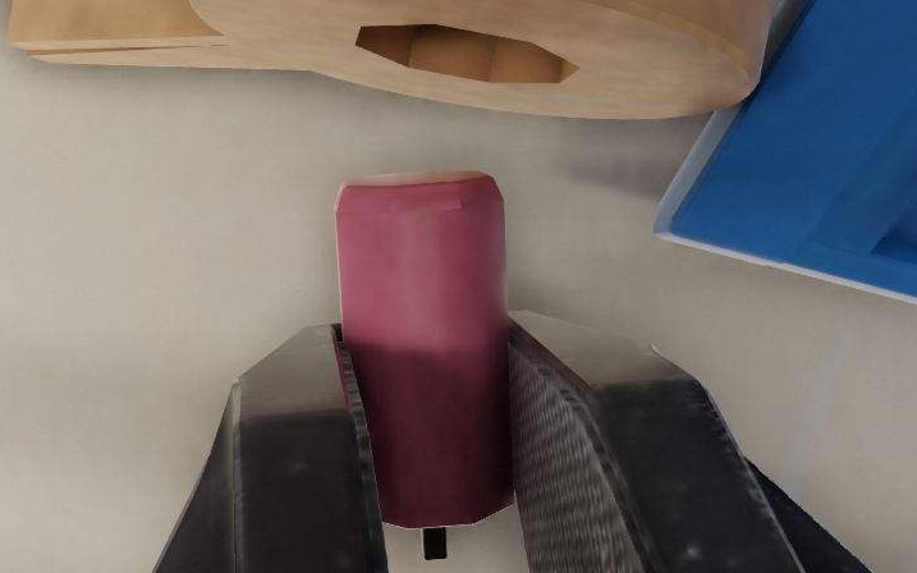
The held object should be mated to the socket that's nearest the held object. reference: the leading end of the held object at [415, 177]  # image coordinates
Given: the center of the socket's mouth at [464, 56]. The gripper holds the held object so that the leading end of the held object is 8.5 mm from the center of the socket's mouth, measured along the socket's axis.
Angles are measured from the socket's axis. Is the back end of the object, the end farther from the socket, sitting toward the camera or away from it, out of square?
Away from it
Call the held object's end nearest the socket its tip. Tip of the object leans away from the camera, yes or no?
No
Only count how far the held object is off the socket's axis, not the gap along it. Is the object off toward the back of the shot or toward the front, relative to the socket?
Toward the back
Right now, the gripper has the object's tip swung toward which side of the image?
Left
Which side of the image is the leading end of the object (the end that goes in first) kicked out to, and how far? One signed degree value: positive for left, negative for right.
13°
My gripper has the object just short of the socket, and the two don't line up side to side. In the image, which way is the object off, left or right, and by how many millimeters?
Left, 2 mm
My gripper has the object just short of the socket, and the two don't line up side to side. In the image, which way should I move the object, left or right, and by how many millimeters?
Right, 2 mm
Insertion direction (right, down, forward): [0.17, -0.98, -0.04]
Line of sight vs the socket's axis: 78°
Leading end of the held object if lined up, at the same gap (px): [443, 171]
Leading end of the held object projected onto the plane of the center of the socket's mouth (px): [434, 70]
